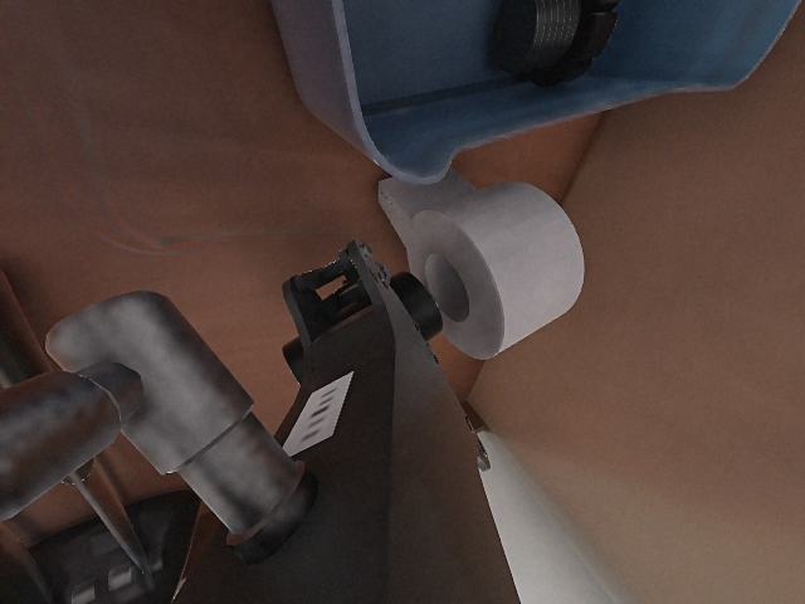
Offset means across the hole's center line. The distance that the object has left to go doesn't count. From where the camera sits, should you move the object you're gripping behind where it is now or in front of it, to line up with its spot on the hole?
In front
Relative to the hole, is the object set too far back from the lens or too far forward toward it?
Too far back from the lens, 3 mm.
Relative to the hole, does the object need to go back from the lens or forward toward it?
Forward toward the lens, 3 mm.
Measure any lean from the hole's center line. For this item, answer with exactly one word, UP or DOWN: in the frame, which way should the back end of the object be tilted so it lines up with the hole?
UP
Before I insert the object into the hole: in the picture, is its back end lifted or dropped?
Dropped
